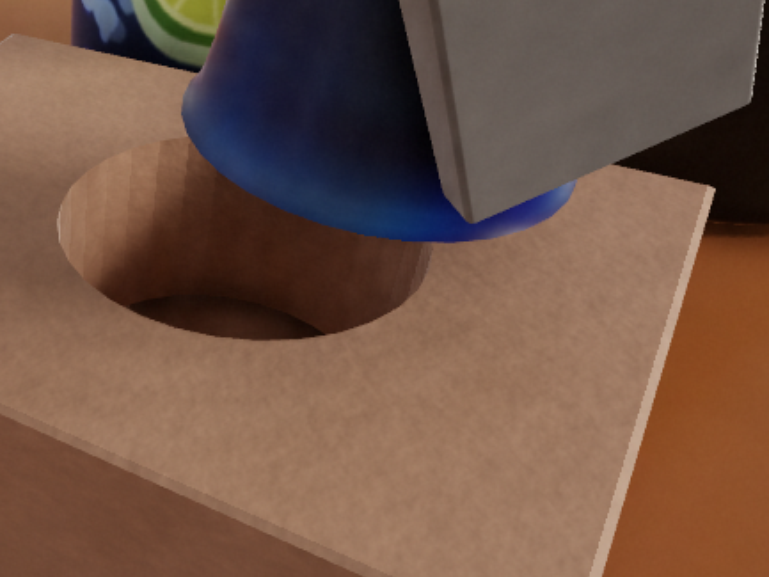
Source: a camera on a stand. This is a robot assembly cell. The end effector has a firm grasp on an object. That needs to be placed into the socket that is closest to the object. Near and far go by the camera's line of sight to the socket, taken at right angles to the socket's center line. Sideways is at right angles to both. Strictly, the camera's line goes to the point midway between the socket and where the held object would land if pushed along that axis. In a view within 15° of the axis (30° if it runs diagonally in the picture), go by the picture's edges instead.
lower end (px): [370, 127]
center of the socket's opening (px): [236, 224]
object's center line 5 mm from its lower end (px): [384, 88]
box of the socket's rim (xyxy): [58, 135, 431, 339]
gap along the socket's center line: 1.76 cm
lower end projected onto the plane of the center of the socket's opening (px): [340, 253]
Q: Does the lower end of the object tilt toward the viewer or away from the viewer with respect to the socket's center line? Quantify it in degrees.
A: away, 1 degree
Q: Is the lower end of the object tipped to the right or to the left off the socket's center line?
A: left
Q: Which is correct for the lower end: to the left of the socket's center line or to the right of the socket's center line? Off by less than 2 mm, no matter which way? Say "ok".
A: right
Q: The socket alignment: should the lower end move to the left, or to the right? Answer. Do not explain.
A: left
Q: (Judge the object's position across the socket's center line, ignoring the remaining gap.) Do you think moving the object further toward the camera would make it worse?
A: Yes
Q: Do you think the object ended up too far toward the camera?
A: Yes
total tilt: 6 degrees
